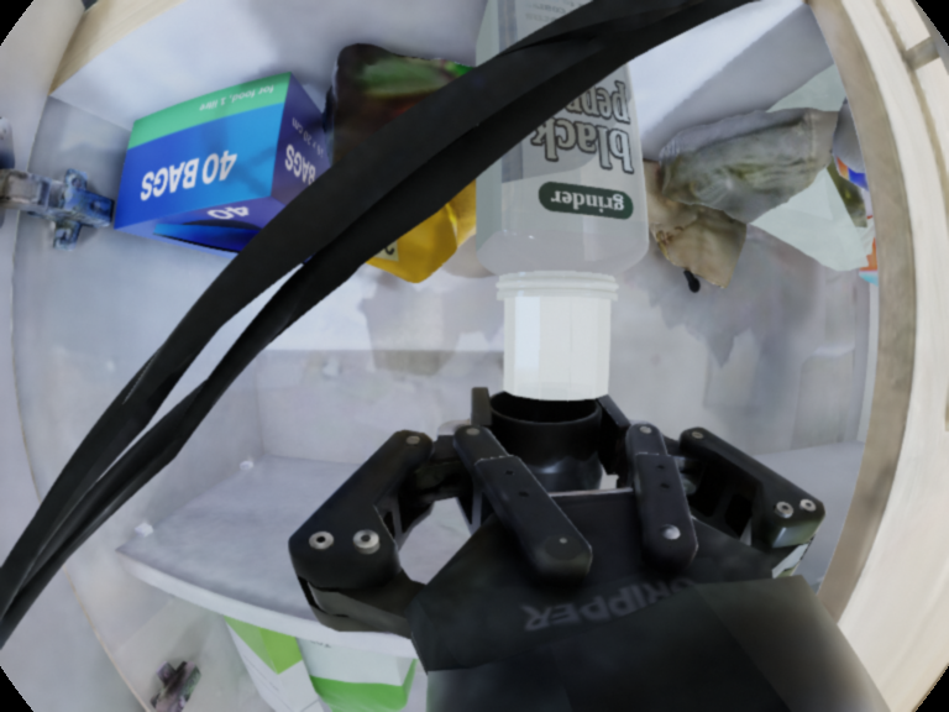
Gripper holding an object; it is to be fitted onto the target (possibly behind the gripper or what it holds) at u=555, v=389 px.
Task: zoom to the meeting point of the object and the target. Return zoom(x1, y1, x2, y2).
zoom(450, 330, 680, 560)
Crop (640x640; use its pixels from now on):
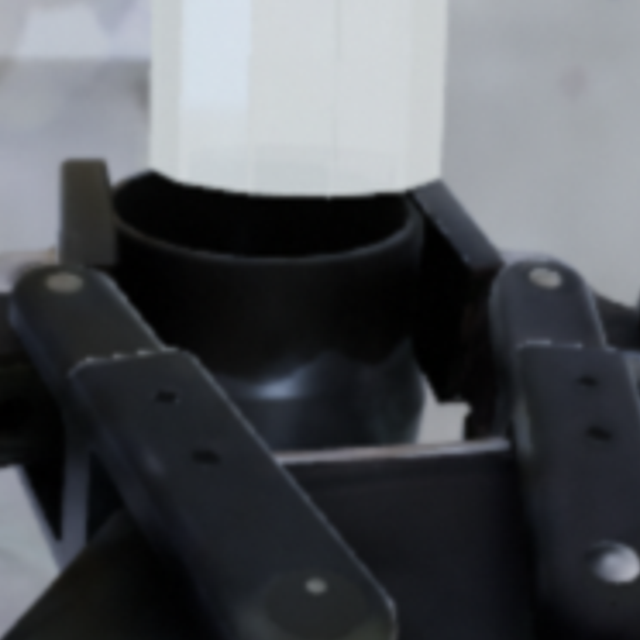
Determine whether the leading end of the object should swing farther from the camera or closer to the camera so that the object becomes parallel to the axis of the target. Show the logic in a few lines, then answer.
Leading end at (260, 202)
30 mm back along its center line: (250, 386)
If it were straight, that would be at (251, 396)
The difference has a component of 8.4 px farther from the camera
At about 2.5 px/mm, that's 8.4 / 2.5 = 3.4 mm
Its tail end leans asin(3.4 / 30) = 7° that way, so its leading end points closer to the camera
Answer: farther
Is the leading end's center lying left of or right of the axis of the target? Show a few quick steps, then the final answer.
Leading end at (260, 202), target at (295, 166)
Gap along the axis ≈ 5.5 mm
Pushed straight on, it lands at (262, 165)
Its miss has a component of 33.2 px left
Scale that way ≈ 7.01 px/mm
Offset = 33.2 / 7.01 = 4.7 mm
Answer: left
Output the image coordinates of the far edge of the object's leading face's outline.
(264, 156)
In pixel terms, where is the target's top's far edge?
(294, 142)
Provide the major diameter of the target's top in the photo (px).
285 px
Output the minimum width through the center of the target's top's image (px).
54 px
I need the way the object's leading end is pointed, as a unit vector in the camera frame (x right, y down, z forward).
[-0.01, -0.98, -0.21]
